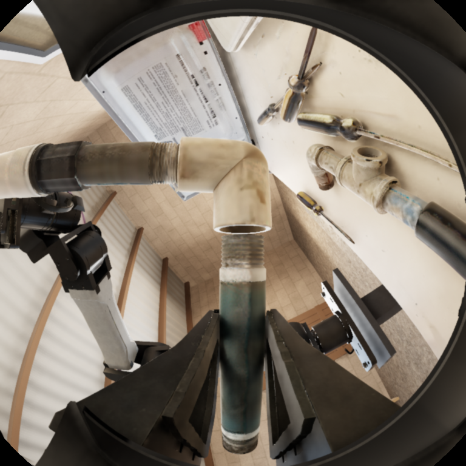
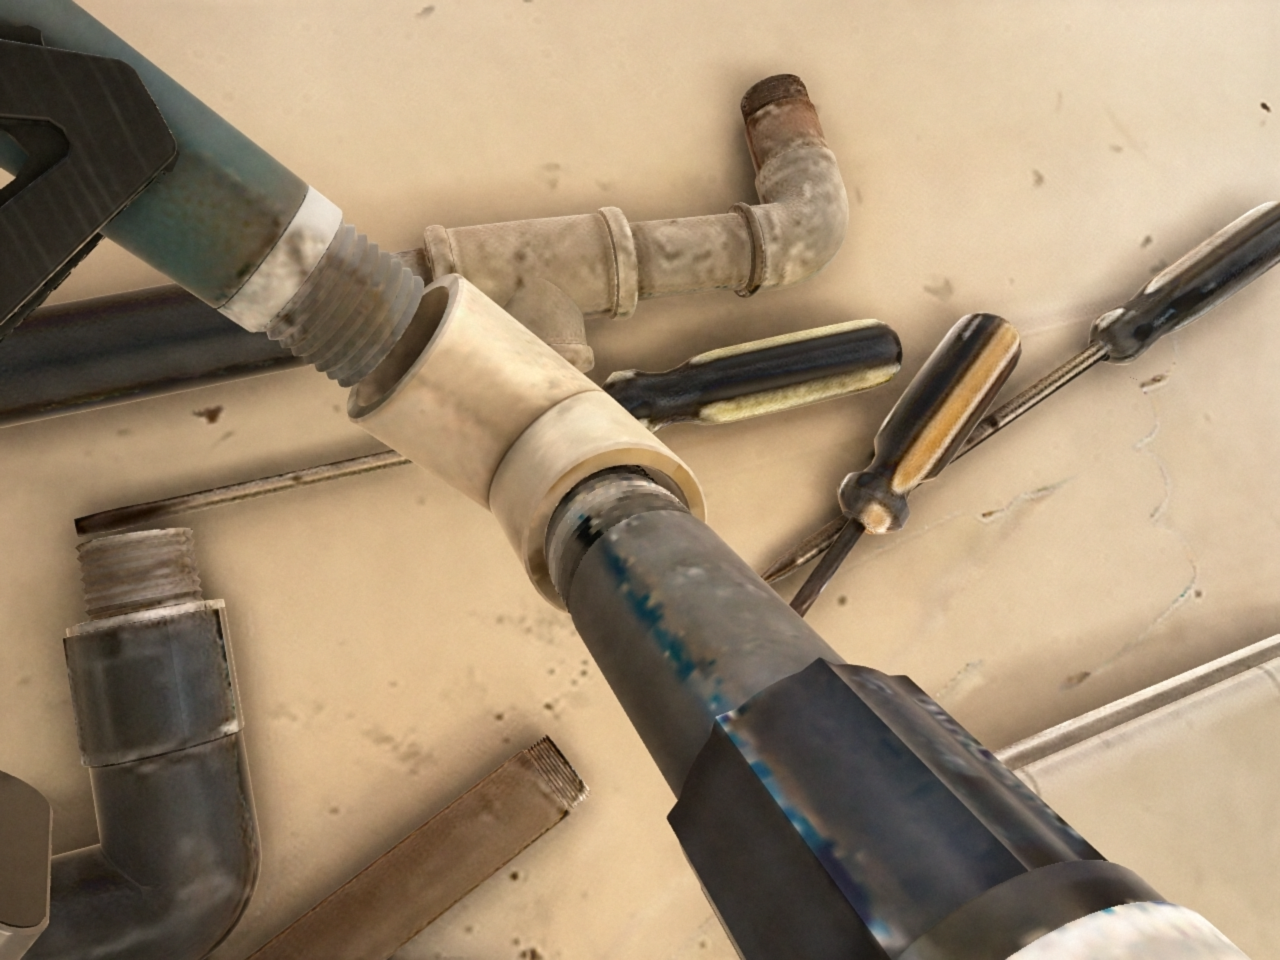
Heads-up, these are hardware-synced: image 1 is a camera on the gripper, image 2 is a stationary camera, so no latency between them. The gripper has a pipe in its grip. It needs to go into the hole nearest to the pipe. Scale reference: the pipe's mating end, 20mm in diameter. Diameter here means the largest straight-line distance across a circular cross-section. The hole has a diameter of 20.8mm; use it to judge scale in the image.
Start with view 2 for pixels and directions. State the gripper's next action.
It's lined up and straight, so push it straight in.
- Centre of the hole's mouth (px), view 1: [242, 229]
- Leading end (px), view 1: [242, 236]
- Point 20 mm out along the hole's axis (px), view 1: [243, 272]
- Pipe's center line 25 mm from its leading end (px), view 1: [242, 291]
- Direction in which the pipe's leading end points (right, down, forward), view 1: [0.00, -0.99, 0.15]
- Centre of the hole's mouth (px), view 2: [401, 344]
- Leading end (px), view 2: [381, 332]
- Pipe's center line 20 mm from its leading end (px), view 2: [260, 245]
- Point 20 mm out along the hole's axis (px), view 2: [284, 259]
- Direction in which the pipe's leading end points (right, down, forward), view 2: [0.68, 0.51, 0.53]
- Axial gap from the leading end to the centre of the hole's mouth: 0.34 cm
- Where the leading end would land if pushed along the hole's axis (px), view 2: [400, 346]
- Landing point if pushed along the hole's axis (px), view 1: [242, 229]
